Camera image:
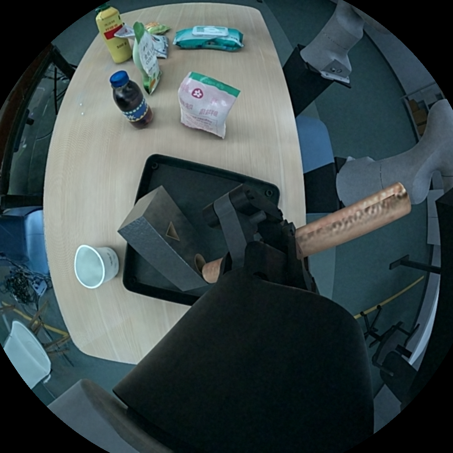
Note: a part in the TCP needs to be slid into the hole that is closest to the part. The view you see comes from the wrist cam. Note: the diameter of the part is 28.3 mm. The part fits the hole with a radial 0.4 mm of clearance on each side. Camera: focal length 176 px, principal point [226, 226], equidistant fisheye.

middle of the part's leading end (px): [209, 273]
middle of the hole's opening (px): [201, 264]
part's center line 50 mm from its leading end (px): [237, 264]
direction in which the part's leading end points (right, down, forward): [-0.71, 0.37, 0.59]
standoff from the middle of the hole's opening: 15.1 mm
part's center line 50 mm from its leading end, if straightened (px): [243, 262]
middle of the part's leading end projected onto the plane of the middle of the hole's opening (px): [200, 275]
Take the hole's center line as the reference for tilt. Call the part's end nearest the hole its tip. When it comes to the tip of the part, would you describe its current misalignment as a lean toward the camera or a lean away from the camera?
Away
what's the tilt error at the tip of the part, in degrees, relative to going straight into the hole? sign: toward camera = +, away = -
-22°
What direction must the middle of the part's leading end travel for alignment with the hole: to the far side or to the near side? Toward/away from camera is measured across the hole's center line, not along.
far side
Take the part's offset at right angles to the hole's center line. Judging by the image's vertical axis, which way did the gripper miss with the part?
Down
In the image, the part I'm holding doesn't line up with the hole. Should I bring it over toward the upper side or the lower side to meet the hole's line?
upper
